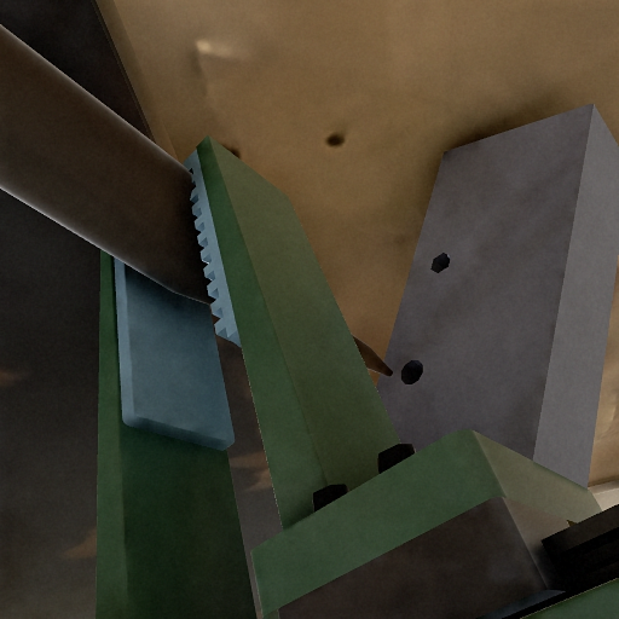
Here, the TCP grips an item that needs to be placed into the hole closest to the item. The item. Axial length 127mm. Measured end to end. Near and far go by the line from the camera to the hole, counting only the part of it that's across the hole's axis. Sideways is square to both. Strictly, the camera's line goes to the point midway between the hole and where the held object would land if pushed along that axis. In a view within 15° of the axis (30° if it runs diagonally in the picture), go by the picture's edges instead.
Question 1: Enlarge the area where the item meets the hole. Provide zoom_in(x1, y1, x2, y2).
zoom_in(340, 320, 470, 450)
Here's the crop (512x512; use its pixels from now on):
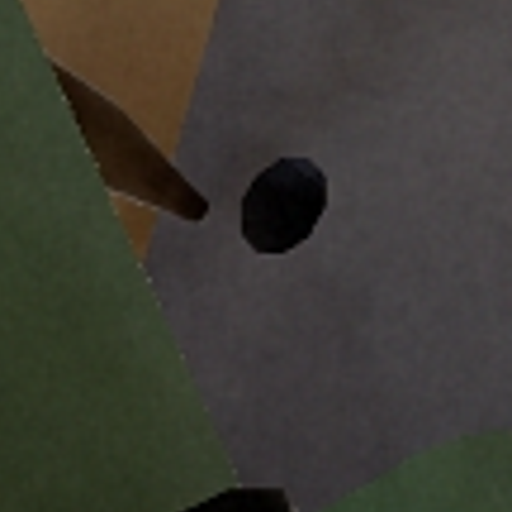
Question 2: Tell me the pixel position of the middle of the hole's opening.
(282,205)
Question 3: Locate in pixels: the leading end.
(197,209)
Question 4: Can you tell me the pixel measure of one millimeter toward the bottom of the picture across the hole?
14.7
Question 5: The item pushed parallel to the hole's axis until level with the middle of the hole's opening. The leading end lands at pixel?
(207,216)
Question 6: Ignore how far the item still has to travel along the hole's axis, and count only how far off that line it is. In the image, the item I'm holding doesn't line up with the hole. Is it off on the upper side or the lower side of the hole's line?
lower
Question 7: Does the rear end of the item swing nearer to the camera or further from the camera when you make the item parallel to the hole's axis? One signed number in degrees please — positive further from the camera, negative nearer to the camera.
+1
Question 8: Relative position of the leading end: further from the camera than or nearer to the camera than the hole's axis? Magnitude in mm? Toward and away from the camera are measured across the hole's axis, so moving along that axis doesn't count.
Further, 5.3 mm
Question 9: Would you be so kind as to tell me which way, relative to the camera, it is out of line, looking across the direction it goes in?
Away from the camera
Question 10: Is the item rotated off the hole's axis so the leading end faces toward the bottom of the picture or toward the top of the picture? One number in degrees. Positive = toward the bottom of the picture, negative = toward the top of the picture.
0
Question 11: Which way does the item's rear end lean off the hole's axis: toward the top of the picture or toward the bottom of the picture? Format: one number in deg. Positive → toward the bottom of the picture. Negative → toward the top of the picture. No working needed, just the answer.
0
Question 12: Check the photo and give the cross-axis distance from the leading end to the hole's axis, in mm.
6.4 mm
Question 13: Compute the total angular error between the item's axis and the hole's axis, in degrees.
1°
